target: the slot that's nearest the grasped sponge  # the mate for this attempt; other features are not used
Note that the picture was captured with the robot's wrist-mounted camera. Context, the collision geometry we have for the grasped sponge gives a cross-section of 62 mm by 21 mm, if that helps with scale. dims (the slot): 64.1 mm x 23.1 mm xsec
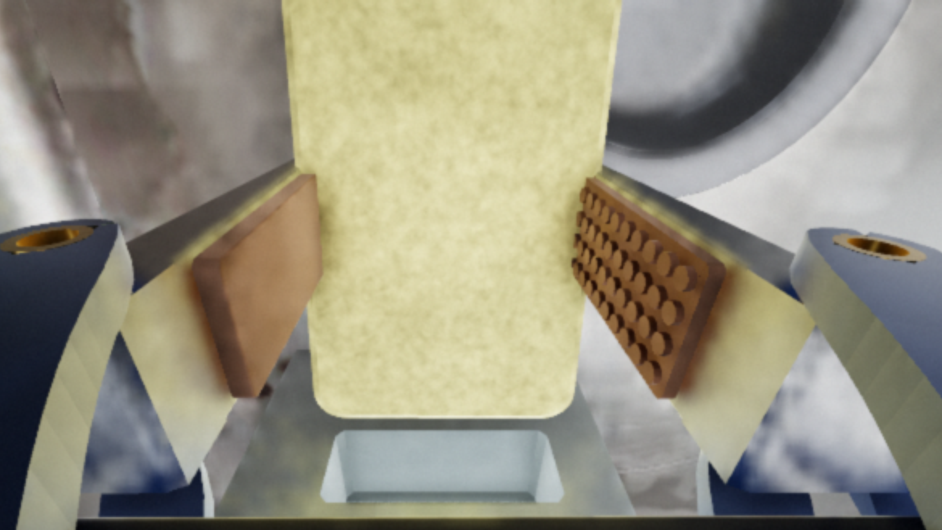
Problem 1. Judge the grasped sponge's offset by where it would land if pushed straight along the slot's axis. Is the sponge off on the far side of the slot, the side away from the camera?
Yes
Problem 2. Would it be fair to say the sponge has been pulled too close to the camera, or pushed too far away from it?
pushed
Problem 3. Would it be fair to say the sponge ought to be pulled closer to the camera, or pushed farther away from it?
pulled
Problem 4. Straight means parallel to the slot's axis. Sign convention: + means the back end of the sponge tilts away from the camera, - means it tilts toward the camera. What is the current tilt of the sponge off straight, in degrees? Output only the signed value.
+13
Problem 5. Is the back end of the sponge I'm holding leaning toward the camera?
No.
